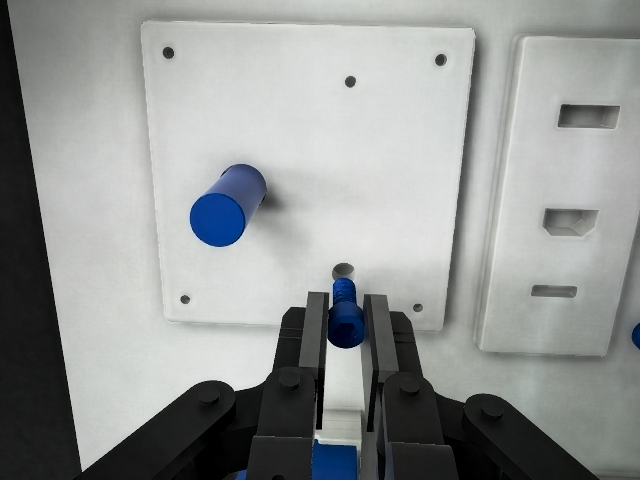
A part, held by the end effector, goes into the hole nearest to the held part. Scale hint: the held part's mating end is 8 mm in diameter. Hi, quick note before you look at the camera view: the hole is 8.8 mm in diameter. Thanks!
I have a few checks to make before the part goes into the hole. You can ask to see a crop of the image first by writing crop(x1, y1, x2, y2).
crop(280, 240, 380, 340)
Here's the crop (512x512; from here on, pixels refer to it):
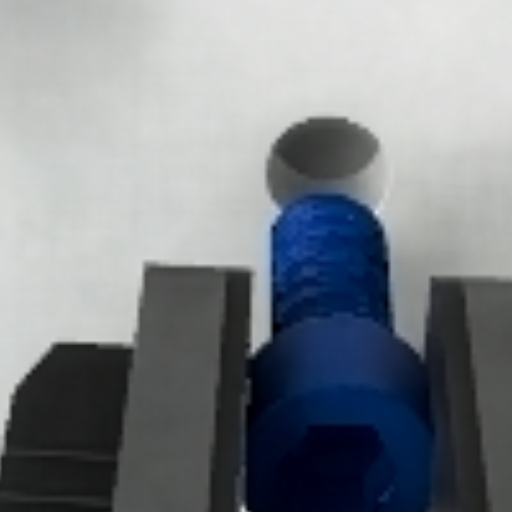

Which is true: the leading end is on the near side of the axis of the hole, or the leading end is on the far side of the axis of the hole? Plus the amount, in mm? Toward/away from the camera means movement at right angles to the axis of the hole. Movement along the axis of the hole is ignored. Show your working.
Leading end at (328, 240), hole at (327, 174)
Gap along the axis ≈ 12.0 mm
Pushed straight in, it lands at (327, 173)
Its miss has a component of 0.1 px to the near side
Scale that way ≈ 12.5 px/mm
Offset = 0.1 / 12.5 = 0.0 mm
So: 0.0 mm

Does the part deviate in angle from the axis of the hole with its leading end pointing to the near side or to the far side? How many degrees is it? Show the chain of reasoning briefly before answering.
If it were straight, the part would be seen about 24° from end-on
It's seen about 30° from end-on
Its tail end leans 30 - 24 = 6° to the far side, so its leading end points to the near side
So: 6 degrees to the near side

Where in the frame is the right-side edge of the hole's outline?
(388, 173)

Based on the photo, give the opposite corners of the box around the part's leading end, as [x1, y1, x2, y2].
[269, 188, 387, 291]

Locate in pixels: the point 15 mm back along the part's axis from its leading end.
(333, 355)

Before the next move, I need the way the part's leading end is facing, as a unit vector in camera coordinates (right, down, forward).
[0.02, -0.41, 0.91]

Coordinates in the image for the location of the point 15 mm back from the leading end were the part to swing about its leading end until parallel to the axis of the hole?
(329, 336)
